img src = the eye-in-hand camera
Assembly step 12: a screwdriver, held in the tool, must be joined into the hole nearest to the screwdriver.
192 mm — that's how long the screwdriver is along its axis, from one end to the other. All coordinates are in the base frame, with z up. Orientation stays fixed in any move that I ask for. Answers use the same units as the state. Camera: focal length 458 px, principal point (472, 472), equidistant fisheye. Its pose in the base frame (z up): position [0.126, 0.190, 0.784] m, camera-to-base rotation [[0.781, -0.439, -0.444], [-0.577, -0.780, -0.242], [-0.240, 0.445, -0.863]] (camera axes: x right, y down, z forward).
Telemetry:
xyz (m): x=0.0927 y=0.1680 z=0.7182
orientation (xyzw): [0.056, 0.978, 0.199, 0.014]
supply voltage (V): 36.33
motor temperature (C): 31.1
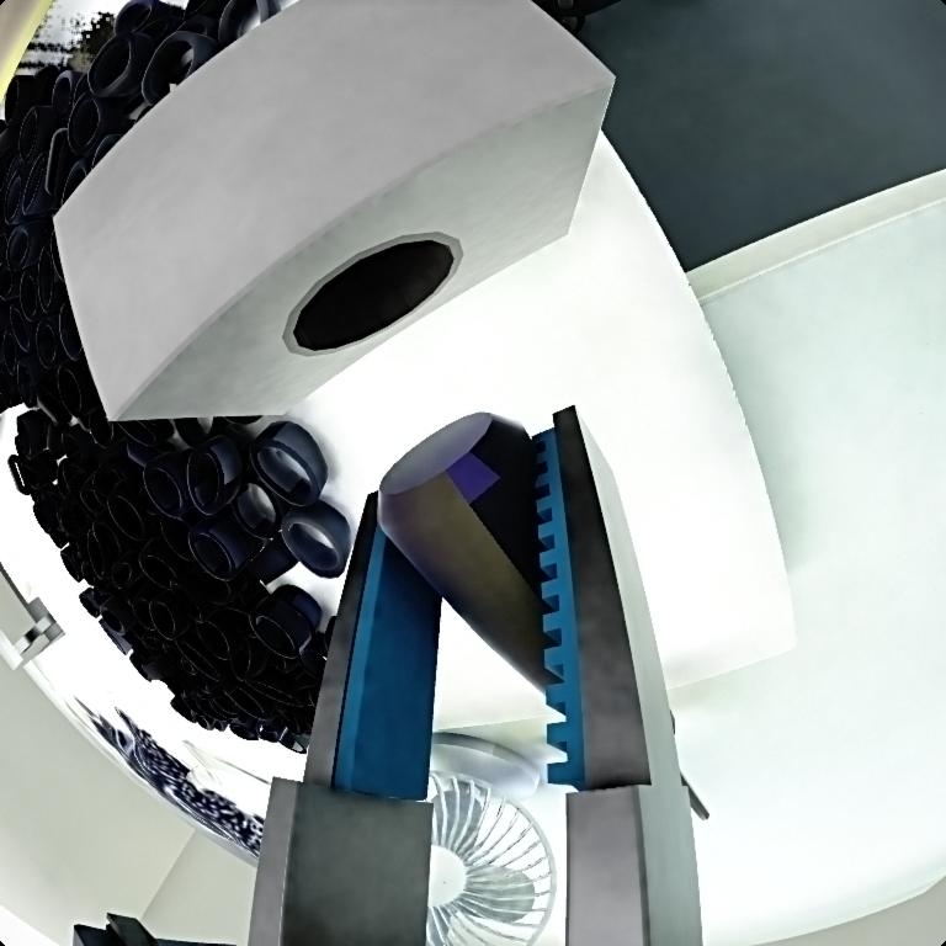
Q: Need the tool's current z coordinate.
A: 0.7182
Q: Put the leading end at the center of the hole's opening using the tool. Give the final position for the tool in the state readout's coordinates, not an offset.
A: x=0.0949 y=0.1915 z=0.7079
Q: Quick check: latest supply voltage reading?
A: 36.33 V
